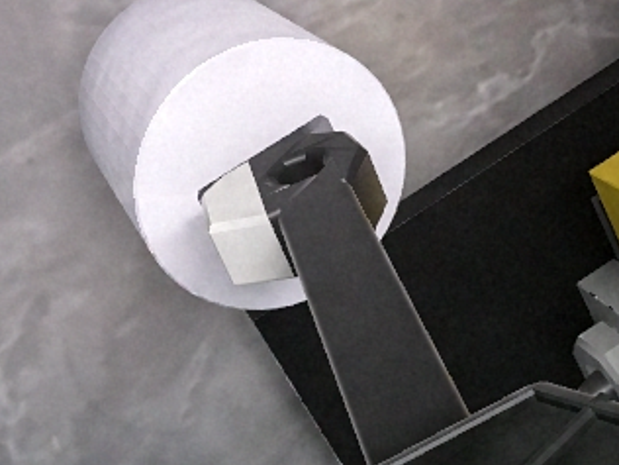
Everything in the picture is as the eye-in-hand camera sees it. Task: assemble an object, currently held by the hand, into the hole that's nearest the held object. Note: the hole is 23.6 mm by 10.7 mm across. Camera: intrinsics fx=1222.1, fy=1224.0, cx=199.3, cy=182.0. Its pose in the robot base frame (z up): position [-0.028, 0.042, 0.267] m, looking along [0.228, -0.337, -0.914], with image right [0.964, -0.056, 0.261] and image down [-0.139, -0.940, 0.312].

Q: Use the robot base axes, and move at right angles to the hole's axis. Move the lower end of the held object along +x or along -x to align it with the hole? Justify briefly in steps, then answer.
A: Move right ≈ 4.3 mm, along [1.00, -0.06, 0.00]
Move toward the bottom of the picture ≈ 6.4 mm, along [-0.06, -1.00, 0.00]
x: 4.3 × 1.0 + 6.4 × -0.06 = 3.9 mm
Answer: +x
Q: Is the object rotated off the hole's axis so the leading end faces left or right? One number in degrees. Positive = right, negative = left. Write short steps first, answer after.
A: Leading end at (284, 176)
50 mm back along its center line: (365, 374)
If it were straight, that would be at (444, 327)
The difference has a component of 72.9 px left
At about 9.14 px/mm, that's 72.9 / 9.14 = 8.0 mm
Its tail end leans asin(8.0 / 50) = 9° that way, so its leading end points right
Answer: 9
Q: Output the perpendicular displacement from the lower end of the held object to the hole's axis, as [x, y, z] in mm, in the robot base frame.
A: [3.9, -6.7, 0.0]
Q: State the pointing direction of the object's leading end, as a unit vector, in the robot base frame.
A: [0.16, 0.08, -0.98]
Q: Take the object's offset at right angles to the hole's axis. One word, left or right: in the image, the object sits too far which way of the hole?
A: left
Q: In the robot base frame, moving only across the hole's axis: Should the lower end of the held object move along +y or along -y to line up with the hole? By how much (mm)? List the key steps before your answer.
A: Move right ≈ 4.3 mm, along [1.00, -0.06, 0.00]
Move toward the bottom of the picture ≈ 6.4 mm, along [-0.06, -1.00, 0.00]
y: 4.3 × -0.06 + 6.4 × -1.0 = -6.7 mm
Answer: -y, 6.7 mm
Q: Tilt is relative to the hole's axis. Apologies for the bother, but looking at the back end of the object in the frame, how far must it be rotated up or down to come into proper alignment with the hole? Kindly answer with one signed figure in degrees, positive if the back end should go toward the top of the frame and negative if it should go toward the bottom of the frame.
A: +5°
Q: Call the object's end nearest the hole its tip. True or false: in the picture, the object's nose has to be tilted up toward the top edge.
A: False
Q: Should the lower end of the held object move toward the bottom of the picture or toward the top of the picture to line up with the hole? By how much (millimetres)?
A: down, 6.4 mm
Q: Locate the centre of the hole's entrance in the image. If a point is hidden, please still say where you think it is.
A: (274, 179)
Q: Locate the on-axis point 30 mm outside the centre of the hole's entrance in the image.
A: (346, 250)
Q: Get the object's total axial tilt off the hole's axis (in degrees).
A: 11°
